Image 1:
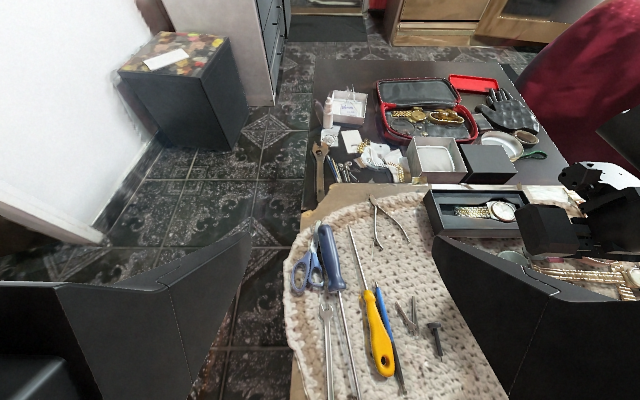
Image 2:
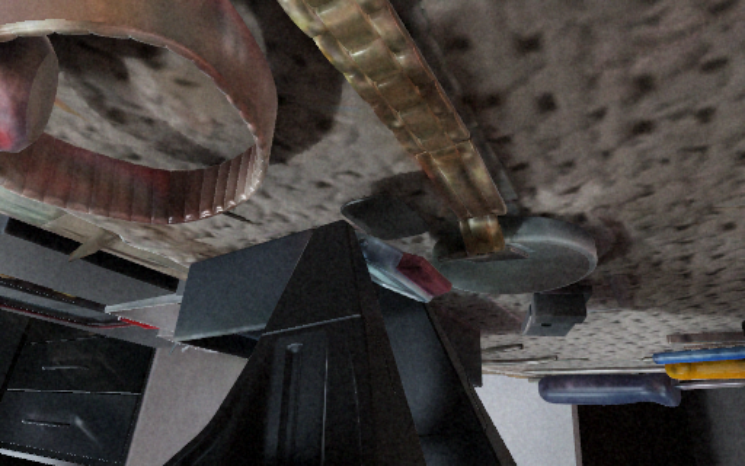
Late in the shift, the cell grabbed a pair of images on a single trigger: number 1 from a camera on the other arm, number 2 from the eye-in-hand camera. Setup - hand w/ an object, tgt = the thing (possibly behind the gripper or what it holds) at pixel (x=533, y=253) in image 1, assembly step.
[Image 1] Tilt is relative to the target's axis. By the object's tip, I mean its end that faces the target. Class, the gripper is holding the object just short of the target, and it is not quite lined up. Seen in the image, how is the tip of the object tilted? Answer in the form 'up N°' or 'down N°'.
down 23°

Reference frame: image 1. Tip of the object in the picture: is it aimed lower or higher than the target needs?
lower

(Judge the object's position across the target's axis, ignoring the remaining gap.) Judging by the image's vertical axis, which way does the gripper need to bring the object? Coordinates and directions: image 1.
Up

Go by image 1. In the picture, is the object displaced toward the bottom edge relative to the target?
Yes

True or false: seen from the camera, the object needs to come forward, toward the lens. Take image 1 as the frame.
True

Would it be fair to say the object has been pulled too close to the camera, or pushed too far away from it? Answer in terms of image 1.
pushed

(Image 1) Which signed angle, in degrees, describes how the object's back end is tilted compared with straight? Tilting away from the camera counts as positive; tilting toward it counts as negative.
+13°

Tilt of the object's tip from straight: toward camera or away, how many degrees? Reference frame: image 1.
Toward, 13°

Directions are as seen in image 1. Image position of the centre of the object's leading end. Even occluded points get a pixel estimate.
(546, 253)

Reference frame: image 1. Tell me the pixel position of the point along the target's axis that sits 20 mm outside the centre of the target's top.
(543, 249)

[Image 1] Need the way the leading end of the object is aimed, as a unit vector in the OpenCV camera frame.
[-0.05, 0.83, 0.56]

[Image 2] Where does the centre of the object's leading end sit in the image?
(387, 253)

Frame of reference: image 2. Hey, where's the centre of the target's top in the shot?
(386, 220)

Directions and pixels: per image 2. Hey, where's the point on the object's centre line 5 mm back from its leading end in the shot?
(380, 267)

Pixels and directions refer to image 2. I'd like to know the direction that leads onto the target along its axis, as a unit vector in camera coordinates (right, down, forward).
[0.05, -0.90, 0.42]

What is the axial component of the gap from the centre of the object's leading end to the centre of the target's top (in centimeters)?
1.5 cm

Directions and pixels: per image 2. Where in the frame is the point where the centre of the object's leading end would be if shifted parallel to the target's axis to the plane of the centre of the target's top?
(389, 209)

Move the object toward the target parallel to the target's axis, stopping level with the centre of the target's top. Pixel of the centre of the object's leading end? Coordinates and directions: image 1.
(538, 256)

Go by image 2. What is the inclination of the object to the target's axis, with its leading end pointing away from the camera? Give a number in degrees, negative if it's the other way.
-12

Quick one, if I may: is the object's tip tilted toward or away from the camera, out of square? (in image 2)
Toward

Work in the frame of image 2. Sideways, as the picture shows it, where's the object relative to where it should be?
Too far right
